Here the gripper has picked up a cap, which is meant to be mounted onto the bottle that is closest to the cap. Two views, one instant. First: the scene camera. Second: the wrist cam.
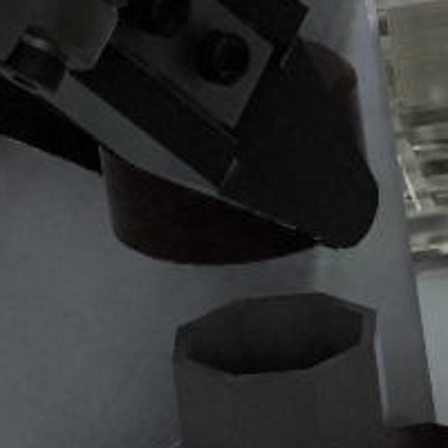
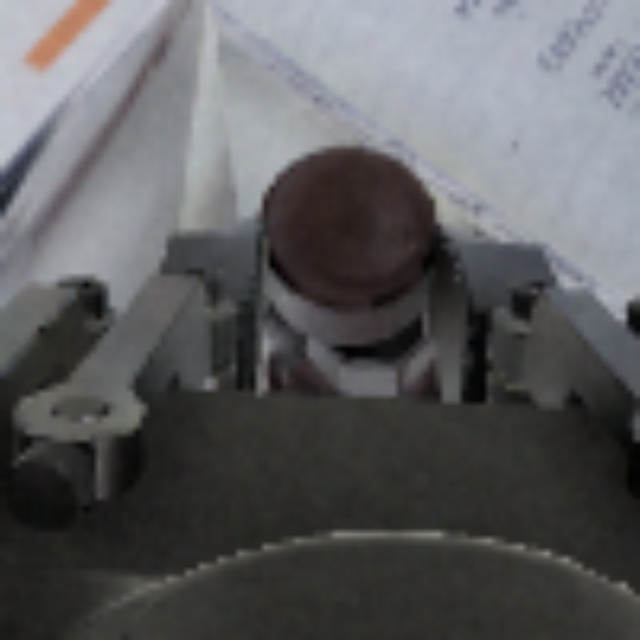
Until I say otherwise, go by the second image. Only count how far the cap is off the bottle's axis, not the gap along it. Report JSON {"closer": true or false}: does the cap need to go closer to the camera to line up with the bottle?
{"closer": true}
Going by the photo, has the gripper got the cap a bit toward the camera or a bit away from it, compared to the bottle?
A bit away from the camera, 1.5 mm.
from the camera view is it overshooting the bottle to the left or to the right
to the left
